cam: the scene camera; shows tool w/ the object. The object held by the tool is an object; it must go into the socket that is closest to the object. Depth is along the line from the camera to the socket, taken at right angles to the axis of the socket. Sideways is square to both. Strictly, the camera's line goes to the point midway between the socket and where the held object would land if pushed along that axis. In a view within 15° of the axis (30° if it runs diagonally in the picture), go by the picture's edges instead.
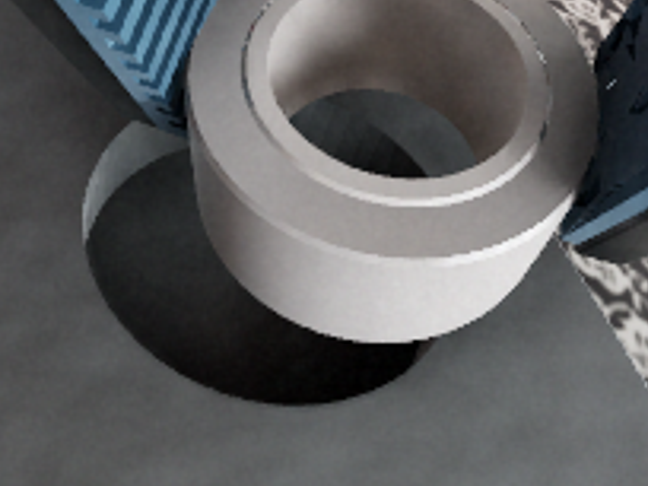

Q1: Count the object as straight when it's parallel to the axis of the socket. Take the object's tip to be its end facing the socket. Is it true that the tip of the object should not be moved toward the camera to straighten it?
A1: No
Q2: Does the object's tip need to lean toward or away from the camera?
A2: It needs to lean toward the camera.
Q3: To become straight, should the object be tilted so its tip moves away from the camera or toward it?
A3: It should be tilted so its tip moves toward the camera.
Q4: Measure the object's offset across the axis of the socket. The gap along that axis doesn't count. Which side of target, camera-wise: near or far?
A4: Far.
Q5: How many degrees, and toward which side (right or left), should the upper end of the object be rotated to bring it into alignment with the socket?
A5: 7° to the right
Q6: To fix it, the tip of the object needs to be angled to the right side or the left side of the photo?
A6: It needs to be angled to the left side.
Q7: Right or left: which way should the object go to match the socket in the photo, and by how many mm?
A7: Left, 7.6 mm
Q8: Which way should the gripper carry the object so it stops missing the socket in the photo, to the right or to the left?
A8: It should carry it to the left.
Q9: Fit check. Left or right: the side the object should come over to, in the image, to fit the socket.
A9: Left
